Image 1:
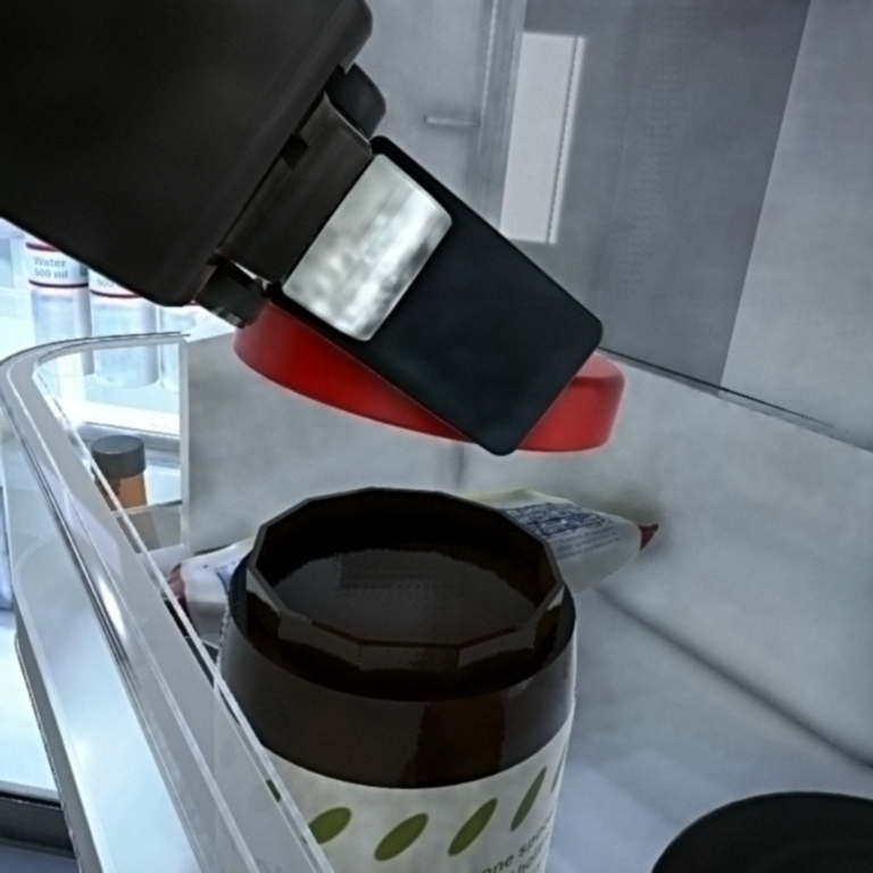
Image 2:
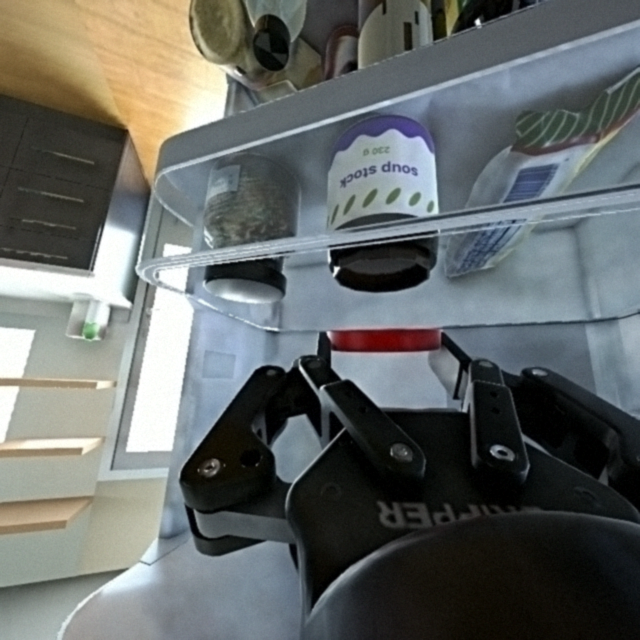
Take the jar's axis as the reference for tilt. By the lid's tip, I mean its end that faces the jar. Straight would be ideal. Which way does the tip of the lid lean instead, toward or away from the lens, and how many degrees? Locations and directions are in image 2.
Toward the lens, 10°
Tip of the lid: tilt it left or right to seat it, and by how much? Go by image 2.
Right by 2°
